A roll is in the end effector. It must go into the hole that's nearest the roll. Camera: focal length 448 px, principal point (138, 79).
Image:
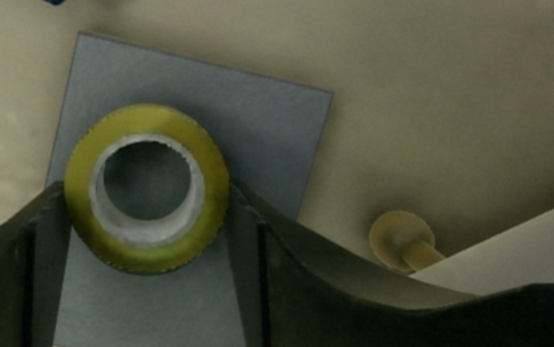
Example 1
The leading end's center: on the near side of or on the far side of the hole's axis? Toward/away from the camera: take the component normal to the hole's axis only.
Near side

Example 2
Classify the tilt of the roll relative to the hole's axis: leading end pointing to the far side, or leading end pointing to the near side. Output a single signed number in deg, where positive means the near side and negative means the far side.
-6

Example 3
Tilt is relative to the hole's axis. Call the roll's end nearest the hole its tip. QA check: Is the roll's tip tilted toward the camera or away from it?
The tip is tilted 6° away from the camera.

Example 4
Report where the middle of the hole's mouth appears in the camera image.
(147, 205)

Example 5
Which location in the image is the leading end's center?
(147, 176)

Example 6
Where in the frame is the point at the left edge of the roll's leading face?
(73, 180)

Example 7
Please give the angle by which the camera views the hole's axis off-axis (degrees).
23°

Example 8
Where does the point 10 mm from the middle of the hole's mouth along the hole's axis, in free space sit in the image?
(147, 218)

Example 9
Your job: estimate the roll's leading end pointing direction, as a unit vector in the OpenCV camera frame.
[0.03, -0.02, 1.00]

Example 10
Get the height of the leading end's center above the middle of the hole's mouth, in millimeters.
9.3 mm

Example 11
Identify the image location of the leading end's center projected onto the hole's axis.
(147, 217)

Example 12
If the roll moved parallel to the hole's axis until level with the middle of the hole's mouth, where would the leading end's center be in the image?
(146, 167)
